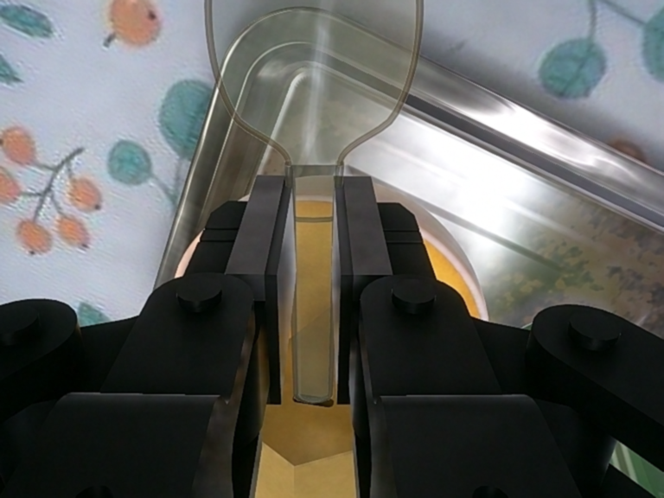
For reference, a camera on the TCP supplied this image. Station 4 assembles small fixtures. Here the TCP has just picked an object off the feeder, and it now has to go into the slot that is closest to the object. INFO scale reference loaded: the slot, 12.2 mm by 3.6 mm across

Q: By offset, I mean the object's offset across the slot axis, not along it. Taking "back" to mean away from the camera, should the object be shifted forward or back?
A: back
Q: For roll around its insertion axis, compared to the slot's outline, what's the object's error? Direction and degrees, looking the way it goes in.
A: Counterclockwise 13°
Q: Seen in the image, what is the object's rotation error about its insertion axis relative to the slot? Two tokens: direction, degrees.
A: anticlockwise 13
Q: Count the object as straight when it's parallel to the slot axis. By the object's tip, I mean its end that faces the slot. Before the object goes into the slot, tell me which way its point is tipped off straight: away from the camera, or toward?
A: Away
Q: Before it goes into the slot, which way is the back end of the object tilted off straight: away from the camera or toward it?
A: The back end is tilted 18° toward the camera.
